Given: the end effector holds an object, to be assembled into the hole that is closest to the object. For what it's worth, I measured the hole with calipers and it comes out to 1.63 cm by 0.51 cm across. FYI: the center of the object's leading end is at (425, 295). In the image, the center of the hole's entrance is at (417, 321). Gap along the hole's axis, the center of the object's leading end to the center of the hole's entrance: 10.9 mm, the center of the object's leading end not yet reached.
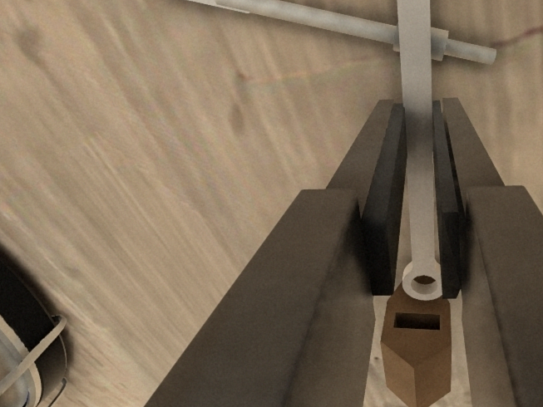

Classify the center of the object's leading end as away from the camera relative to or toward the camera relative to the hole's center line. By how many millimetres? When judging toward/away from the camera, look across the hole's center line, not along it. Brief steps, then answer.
Leading end at (425, 295), hole at (417, 321)
Gap along the axis ≈ 10.9 mm
Pushed straight in, it lands at (425, 315)
Its miss has a component of 5.4 px away from the camera
Scale that way ≈ 2.97 px/mm
Offset = 5.4 / 2.97 = 1.8 mm
So: Away, 1.8 mm
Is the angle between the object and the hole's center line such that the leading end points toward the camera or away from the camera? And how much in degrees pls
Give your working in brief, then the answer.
Leading end at (425, 295)
50 mm back along its center line: (419, 173)
If it were straight, that would be at (420, 176)
The difference has a component of 3.1 px away from the camera
At about 2.11 px/mm, that's 3.1 / 2.11 = 1.5 mm
Its tail end leans asin(1.5 / 50) = 2° that way, so its leading end points toward the camera
So: Toward, 2°
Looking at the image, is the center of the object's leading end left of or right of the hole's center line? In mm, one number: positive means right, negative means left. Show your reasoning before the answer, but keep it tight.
Leading end at (425, 295), hole at (417, 321)
Gap along the axis ≈ 10.9 mm
Pushed straight in, it lands at (425, 315)
Its miss has a component of 9.1 px right
Scale that way ≈ 2.77 px/mm
Offset = 9.1 / 2.77 = 3.3 mm
So: 3.3
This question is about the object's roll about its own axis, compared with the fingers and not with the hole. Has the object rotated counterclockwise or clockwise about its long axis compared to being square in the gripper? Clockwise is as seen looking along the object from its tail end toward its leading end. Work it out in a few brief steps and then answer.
Across its leading end, its midline runs from (412, 294) to (437, 295)
Square in the fingers, that would run from (412, 295) to (437, 295)
So it's rolled about 2° clockwise
So: Clockwise
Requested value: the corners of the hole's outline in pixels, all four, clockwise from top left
(395, 312), (439, 314), (439, 330), (393, 327)
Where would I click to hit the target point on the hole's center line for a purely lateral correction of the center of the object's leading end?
(415, 301)
